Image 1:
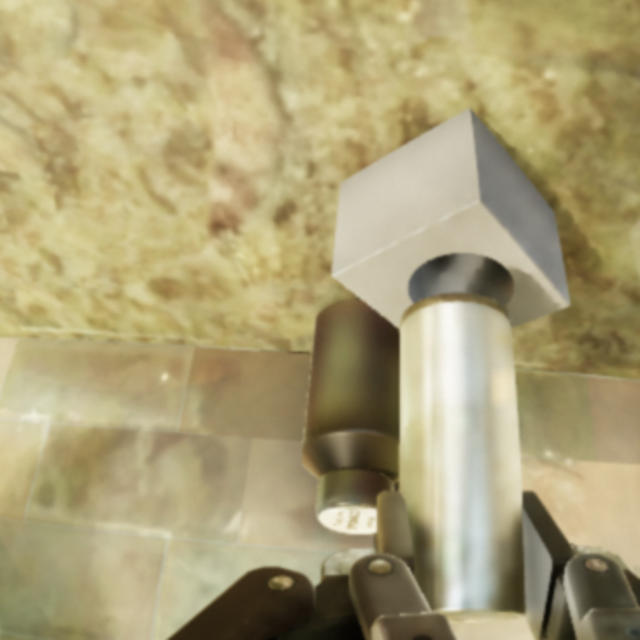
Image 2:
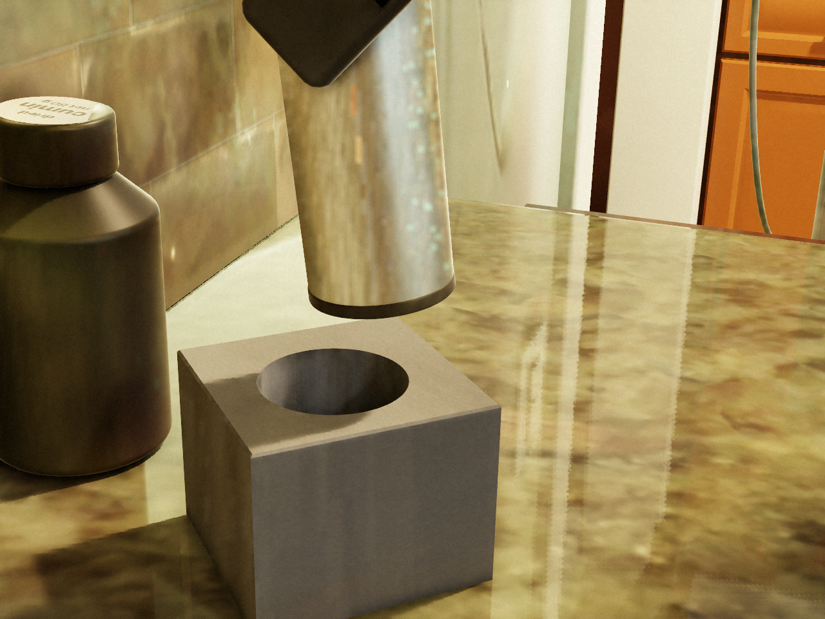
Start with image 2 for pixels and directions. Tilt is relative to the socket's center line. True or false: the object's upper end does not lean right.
true
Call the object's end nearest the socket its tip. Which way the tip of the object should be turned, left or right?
It should be turned to the left.
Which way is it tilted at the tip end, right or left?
right
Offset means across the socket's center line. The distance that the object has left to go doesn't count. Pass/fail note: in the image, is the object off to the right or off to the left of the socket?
Off to the right
